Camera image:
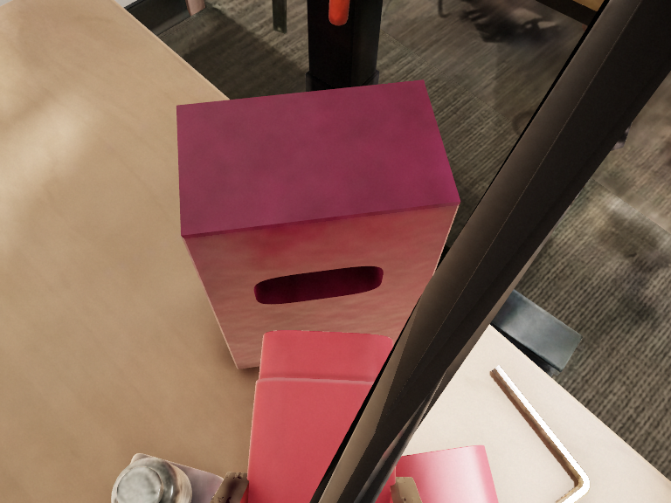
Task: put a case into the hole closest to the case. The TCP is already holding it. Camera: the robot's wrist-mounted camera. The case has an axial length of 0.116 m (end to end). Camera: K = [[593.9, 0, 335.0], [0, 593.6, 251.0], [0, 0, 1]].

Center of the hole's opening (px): (319, 285)
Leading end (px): (328, 342)
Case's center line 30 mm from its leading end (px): (323, 440)
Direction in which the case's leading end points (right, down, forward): [0.04, -0.88, 0.47]
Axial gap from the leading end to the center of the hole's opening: 1.97 cm
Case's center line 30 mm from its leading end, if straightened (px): (343, 439)
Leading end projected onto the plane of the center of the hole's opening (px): (319, 285)

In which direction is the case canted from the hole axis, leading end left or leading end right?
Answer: Right

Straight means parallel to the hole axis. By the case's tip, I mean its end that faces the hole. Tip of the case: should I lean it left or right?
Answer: Left.
